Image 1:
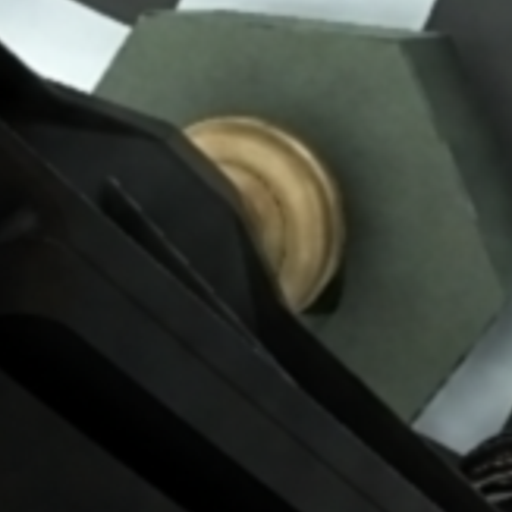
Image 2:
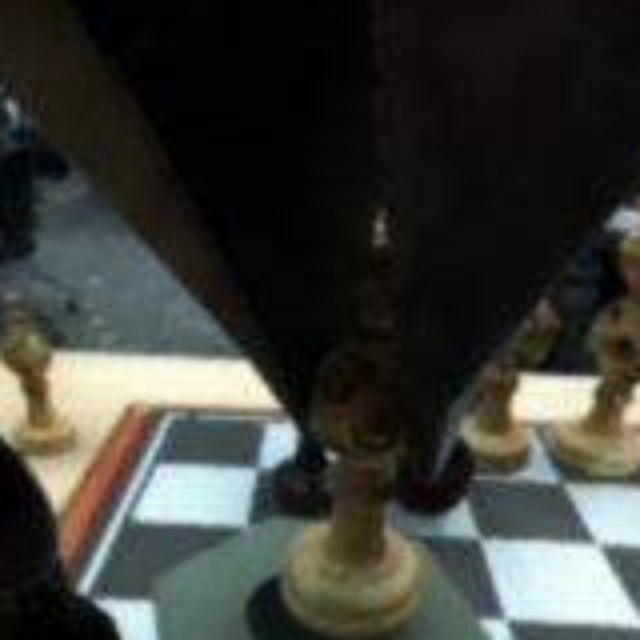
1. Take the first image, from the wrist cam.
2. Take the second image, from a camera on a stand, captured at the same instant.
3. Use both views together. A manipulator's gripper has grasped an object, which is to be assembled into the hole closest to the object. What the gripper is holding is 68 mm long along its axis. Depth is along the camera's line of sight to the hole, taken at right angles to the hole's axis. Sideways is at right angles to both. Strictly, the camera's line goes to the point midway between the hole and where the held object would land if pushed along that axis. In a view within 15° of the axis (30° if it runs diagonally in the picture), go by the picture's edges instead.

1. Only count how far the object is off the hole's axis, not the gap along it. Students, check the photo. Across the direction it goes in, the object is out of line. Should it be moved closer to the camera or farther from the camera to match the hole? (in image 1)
Farther

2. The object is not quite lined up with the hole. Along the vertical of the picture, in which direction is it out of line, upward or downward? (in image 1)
Upward

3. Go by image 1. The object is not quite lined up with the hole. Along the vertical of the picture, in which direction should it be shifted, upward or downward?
Downward
